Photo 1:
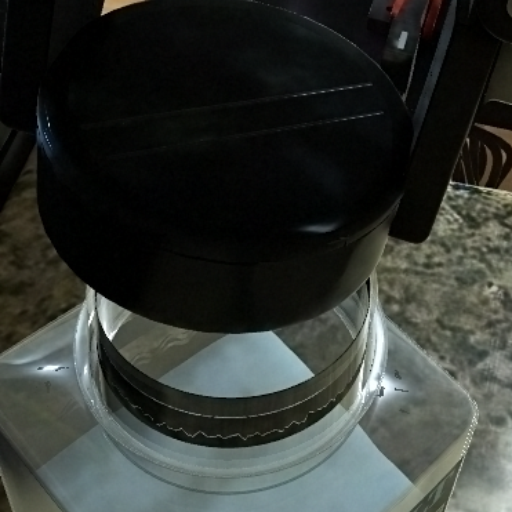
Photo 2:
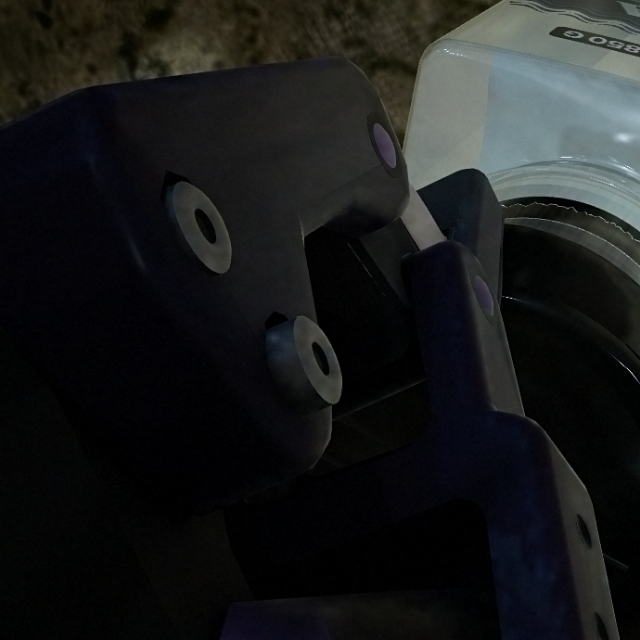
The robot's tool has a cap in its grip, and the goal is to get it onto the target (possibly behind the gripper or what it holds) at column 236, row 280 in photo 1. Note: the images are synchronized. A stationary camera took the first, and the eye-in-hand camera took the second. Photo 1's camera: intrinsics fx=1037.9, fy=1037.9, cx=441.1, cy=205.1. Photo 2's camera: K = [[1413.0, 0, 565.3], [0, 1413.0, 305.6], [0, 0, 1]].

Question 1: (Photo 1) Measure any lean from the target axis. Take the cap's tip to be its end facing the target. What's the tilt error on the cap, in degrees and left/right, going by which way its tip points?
7° left
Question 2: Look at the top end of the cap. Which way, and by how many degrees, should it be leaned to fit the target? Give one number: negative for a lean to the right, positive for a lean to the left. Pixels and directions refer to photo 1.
+7°
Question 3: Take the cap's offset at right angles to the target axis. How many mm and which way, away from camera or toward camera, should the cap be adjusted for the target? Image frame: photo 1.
3.6 mm toward the camera.
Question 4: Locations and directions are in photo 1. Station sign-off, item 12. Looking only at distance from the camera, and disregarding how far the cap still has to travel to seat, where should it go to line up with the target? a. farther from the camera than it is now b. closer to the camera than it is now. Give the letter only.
b
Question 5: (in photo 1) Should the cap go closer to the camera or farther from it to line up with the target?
Closer
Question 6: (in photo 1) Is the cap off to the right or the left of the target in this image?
The left
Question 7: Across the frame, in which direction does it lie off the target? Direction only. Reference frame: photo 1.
left
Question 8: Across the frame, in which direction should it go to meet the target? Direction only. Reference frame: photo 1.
right
